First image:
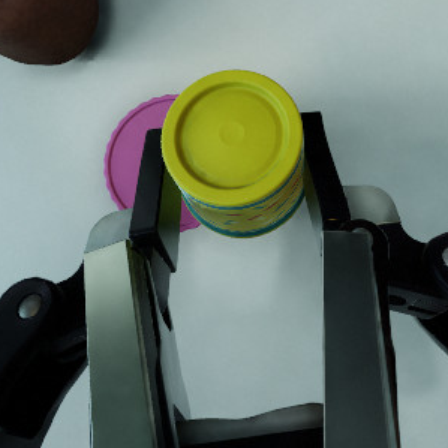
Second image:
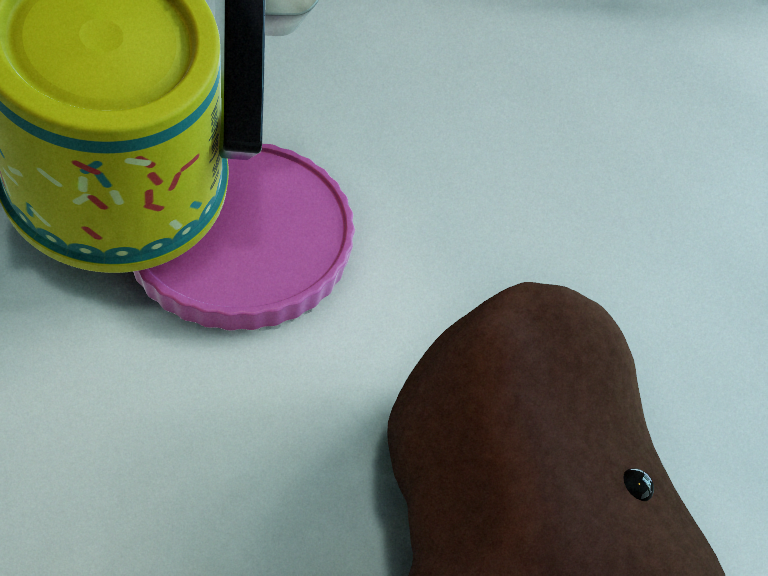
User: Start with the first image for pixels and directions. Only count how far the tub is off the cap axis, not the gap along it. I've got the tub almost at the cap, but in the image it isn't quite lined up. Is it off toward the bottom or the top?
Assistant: bottom
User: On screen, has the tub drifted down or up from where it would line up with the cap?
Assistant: Down
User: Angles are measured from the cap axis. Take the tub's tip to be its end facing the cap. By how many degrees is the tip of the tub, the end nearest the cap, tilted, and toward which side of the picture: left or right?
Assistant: 7° to the right
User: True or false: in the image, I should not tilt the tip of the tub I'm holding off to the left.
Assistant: False
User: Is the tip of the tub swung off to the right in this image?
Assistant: Yes.
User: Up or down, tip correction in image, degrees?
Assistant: Up 14°
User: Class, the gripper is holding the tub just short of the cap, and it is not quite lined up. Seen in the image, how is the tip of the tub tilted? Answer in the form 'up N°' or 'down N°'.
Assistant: down 14°
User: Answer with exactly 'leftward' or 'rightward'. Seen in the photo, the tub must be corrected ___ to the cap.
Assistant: leftward
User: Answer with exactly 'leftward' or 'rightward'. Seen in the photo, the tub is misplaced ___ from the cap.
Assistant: rightward
